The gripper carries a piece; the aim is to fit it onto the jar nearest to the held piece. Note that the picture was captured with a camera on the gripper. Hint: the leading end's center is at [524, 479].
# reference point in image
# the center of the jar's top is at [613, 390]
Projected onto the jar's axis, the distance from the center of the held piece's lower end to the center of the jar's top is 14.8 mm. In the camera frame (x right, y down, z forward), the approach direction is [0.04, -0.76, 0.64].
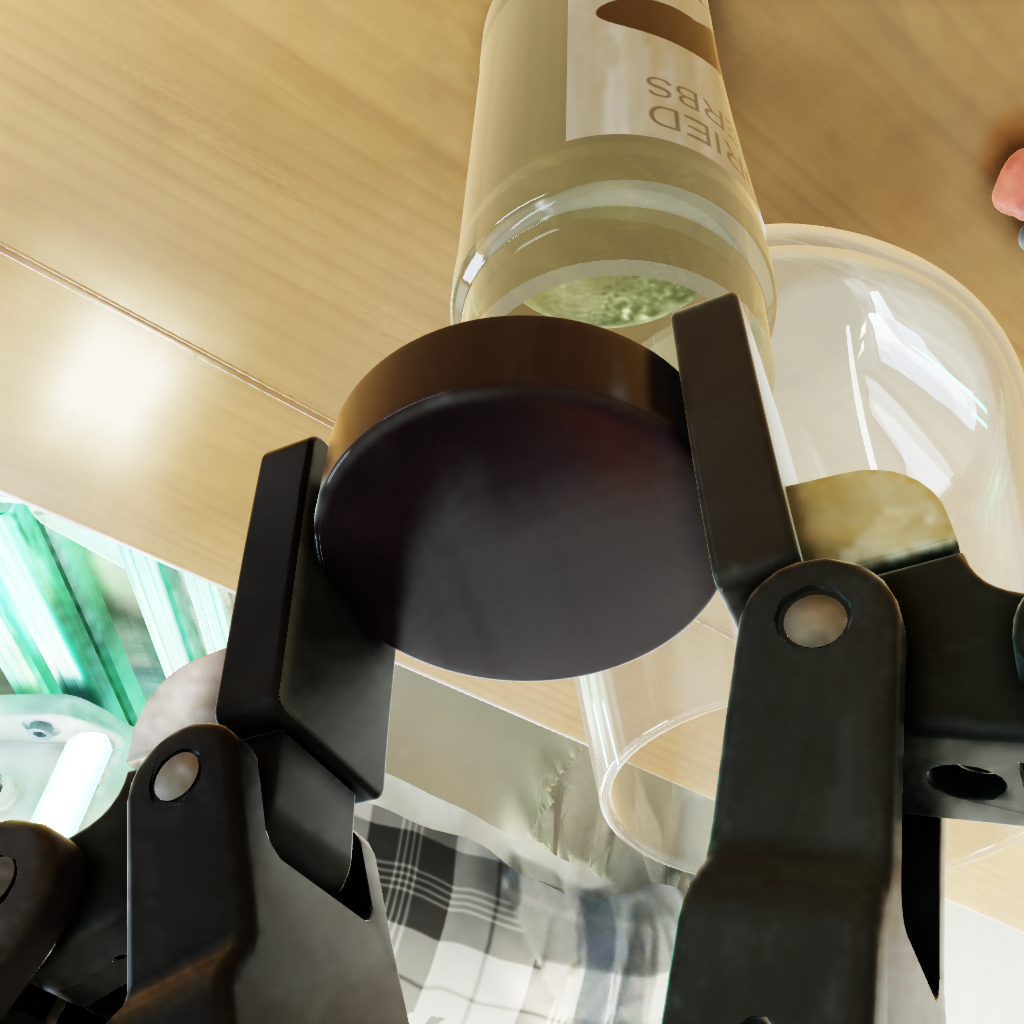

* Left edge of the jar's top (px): [454, 389]
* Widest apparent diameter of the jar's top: 321 px
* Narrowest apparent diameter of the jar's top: 234 px
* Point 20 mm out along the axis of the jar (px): [617, 516]
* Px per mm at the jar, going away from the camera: 6.0
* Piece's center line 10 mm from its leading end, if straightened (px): [521, 548]
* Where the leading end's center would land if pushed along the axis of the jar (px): [528, 389]
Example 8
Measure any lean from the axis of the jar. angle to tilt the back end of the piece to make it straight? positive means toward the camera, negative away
-6°
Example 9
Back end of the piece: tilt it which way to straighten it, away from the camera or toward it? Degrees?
Away from the camera, 6°
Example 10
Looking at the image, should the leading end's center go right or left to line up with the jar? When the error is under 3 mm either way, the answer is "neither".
Right
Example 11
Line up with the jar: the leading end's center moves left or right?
Right
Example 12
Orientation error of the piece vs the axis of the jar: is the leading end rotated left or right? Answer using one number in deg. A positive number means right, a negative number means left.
-1
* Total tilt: 6 degrees
